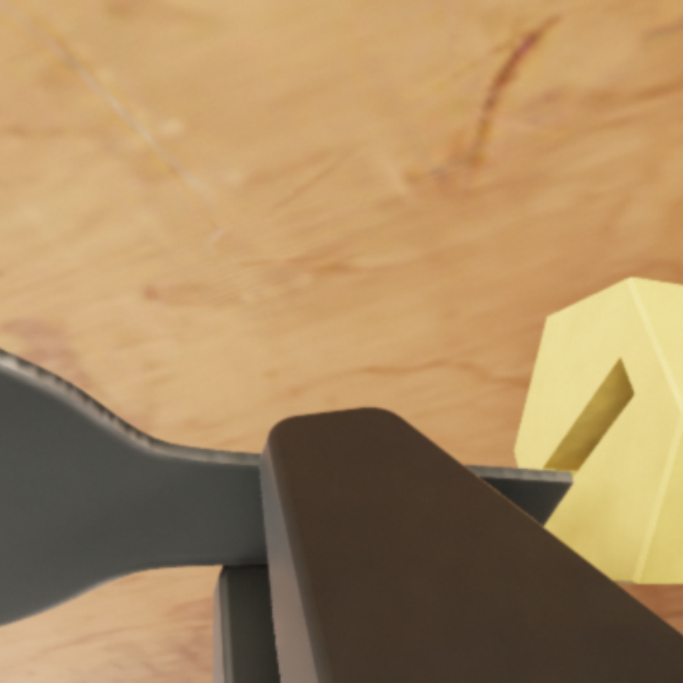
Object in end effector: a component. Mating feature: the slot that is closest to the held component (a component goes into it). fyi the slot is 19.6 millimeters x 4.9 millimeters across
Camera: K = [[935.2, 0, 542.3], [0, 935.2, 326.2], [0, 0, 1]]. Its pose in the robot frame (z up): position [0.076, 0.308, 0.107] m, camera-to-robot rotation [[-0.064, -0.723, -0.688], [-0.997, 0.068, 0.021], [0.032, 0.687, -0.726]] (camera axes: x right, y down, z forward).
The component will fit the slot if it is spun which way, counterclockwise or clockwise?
counterclockwise
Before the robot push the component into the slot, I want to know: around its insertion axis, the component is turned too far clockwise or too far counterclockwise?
Too far clockwise
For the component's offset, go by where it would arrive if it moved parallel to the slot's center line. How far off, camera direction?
2 mm too close to the camera.
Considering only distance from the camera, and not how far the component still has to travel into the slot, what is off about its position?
It is too close to the camera
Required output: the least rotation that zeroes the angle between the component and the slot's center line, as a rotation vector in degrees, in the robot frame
[1, 0, -3]
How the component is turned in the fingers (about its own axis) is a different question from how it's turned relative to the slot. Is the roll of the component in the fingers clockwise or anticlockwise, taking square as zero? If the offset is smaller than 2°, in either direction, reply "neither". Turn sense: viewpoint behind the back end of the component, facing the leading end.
neither
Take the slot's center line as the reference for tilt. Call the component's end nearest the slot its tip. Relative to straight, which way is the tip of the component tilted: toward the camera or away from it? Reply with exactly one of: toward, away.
toward
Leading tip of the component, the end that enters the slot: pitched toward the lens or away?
Toward the lens
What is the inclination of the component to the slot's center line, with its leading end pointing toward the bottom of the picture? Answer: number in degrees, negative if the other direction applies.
-1
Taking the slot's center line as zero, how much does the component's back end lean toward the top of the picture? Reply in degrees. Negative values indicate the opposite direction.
-1
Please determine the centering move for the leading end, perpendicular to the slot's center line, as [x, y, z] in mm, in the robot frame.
[3.7, 0.1, -7.9]
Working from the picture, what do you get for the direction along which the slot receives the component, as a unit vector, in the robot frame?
[-0.45, -0.87, -0.22]
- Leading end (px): x=546, y=516
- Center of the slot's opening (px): x=584, y=434
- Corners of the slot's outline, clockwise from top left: x=620, y=356, x=635, y=394, x=552, y=505, x=542, y=468
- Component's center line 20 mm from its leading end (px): x=345, y=514
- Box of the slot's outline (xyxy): [542, 356, 635, 505]
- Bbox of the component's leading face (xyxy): [520, 471, 575, 556]
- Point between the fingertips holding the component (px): x=303, y=497
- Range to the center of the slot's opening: 9.9 cm
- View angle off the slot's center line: 60°
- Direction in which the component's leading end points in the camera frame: [0.91, 0.09, 0.40]
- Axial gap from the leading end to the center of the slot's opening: 5 mm
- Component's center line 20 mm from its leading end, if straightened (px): x=348, y=511
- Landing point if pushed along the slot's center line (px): x=592, y=517
